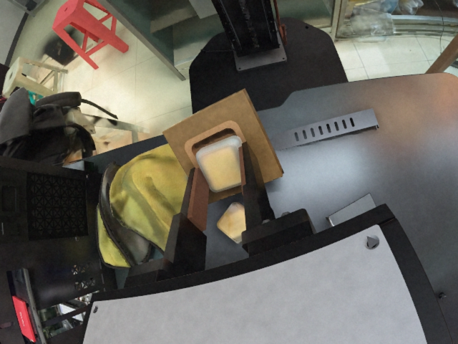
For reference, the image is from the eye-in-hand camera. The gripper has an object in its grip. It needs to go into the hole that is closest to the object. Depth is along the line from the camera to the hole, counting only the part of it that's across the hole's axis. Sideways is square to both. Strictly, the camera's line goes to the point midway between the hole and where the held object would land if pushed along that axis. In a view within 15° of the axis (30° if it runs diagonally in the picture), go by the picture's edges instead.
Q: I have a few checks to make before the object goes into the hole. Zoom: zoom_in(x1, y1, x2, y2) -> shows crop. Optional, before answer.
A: zoom_in(160, 100, 290, 230)
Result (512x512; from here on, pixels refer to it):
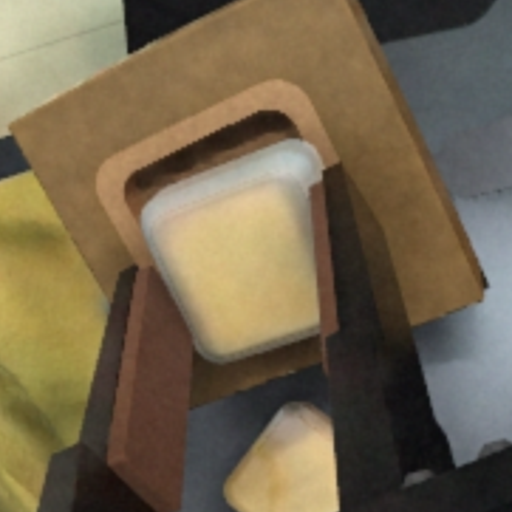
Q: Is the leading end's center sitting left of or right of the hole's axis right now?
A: Right
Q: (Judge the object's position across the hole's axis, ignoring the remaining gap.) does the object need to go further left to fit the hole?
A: yes
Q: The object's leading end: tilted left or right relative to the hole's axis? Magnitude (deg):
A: Right, 2°
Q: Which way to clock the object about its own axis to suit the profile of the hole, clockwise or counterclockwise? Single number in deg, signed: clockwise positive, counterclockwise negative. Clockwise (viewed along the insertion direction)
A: -4
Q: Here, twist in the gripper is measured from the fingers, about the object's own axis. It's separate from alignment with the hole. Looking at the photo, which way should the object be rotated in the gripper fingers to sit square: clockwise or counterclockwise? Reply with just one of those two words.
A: counterclockwise
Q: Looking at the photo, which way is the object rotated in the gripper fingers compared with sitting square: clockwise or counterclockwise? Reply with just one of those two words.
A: clockwise
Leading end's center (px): (261, 245)
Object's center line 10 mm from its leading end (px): (251, 262)
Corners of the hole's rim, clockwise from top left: (112, 180), (282, 100), (369, 273), (203, 339)
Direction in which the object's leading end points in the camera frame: [0.16, -0.35, 0.92]
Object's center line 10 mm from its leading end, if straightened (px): (252, 266)
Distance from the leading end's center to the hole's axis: 5.0 mm
